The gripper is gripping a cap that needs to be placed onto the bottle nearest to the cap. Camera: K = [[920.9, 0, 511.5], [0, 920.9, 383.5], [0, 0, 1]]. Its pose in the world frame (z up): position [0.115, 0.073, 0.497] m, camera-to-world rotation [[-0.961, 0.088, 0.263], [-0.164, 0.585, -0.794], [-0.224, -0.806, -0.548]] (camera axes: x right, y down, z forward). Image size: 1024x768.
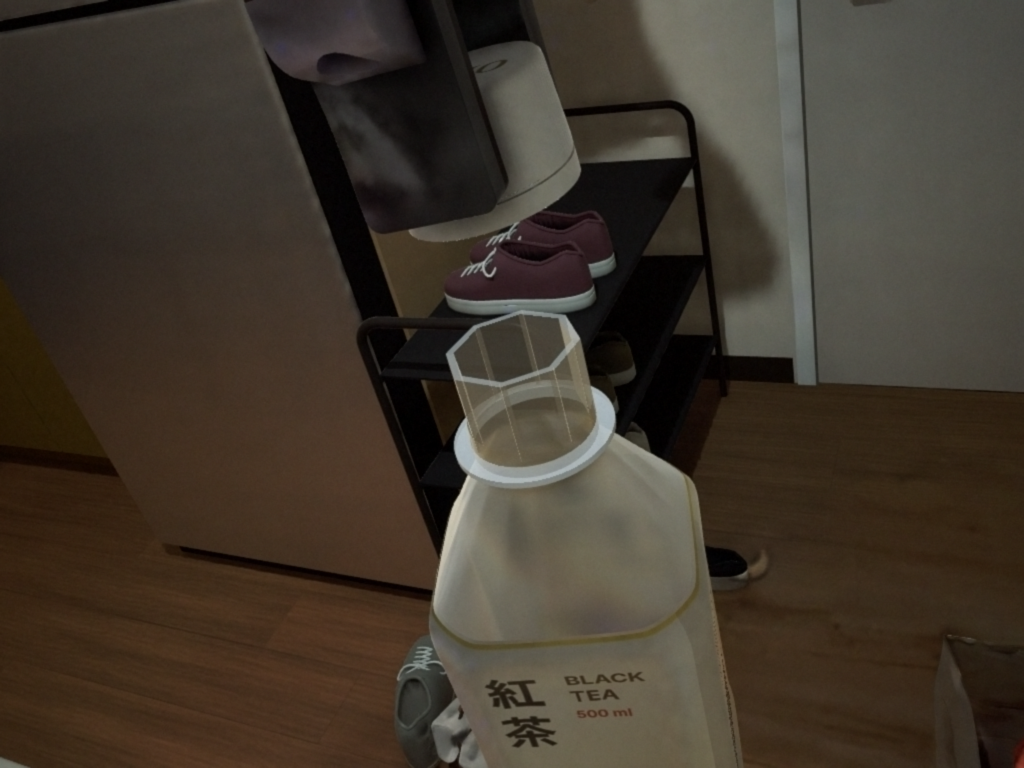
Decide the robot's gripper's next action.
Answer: Swing the cap's back end 5.2 degrees right and 2.1 degrees to the near side, pivoting on its bottom. Move the cap 3.6 mm left. Then push it straight on.
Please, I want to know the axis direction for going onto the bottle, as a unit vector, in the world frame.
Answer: [0.00, 0.00, -1.00]
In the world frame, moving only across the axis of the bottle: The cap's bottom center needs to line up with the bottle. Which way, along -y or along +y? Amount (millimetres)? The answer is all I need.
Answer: +y, 1.4 mm
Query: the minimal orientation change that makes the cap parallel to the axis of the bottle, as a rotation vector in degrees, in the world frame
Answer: [-1, -6, 0]
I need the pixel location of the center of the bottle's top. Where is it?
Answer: (511, 346)
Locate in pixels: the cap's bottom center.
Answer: (493, 197)
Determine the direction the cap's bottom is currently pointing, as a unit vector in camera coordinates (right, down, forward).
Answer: [0.32, 0.80, 0.51]
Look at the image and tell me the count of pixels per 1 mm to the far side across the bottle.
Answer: 2.8
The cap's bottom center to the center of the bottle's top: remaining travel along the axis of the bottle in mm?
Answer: 29.1 mm
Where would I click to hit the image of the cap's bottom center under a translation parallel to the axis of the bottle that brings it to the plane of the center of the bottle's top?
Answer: (530, 340)
